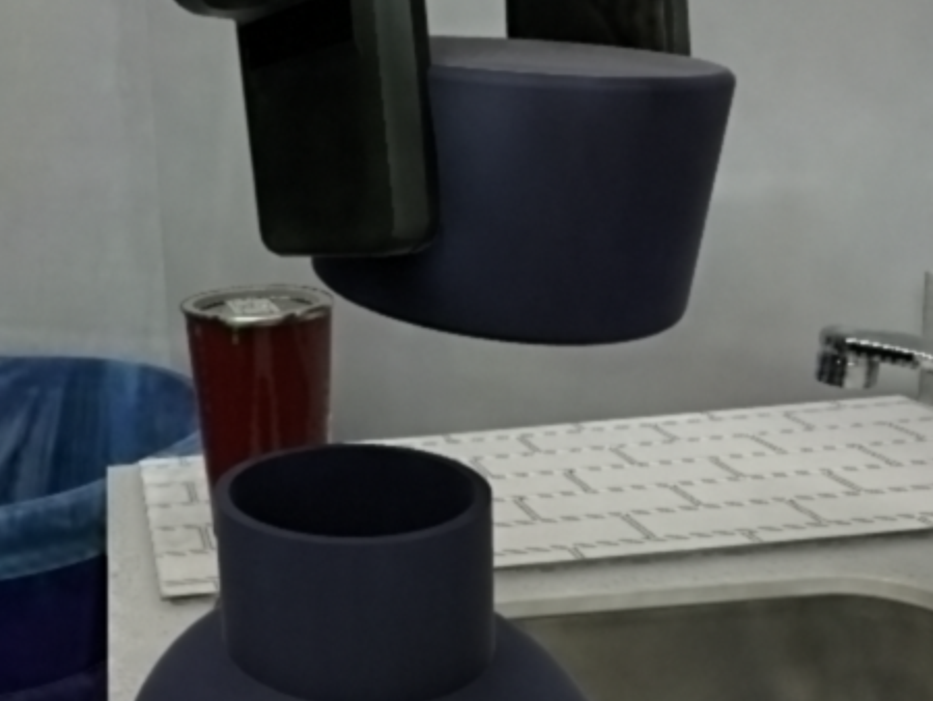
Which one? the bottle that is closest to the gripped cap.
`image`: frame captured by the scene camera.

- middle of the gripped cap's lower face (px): (488, 282)
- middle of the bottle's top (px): (348, 487)
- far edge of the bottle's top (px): (355, 442)
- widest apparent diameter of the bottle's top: 279 px
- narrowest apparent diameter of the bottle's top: 101 px
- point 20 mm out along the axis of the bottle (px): (342, 343)
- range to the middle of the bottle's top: 14.6 cm
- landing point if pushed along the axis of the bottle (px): (491, 506)
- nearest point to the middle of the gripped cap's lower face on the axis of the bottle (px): (340, 279)
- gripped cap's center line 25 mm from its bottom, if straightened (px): (484, 72)

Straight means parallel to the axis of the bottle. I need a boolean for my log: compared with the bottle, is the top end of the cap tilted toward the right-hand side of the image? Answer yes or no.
yes

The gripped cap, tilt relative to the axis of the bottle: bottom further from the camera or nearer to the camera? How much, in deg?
further, 7°

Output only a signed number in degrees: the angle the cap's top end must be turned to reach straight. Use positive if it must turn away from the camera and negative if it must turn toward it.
7

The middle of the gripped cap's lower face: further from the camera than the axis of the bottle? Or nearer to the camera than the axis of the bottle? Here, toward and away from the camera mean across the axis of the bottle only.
nearer

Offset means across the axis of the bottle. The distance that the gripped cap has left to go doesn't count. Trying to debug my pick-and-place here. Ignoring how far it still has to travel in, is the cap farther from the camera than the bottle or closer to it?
Closer
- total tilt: 11°
